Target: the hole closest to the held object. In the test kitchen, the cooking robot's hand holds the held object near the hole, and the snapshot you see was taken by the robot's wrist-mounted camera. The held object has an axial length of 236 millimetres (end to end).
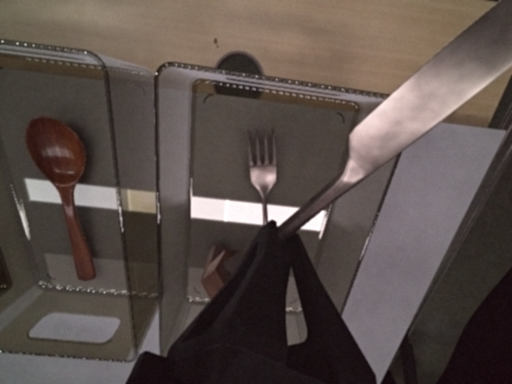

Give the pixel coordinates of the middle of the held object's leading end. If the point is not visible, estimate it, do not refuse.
(232, 270)
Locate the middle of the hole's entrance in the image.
(237, 269)
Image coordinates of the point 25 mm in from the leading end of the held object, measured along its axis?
(248, 257)
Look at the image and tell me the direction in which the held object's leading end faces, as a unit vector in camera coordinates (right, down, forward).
[-0.50, 0.58, 0.64]
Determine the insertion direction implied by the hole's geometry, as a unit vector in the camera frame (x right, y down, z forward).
[-0.41, 0.48, 0.78]
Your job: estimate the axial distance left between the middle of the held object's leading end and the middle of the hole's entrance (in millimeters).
2.7 mm
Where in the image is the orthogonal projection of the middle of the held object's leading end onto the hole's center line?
(238, 268)
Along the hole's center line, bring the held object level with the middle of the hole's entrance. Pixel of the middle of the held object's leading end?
(231, 271)
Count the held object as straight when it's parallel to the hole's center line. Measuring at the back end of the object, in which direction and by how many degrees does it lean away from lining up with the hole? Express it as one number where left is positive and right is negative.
-7°
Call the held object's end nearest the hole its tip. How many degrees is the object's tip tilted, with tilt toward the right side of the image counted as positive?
-7°
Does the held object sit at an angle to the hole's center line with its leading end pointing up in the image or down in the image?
Down
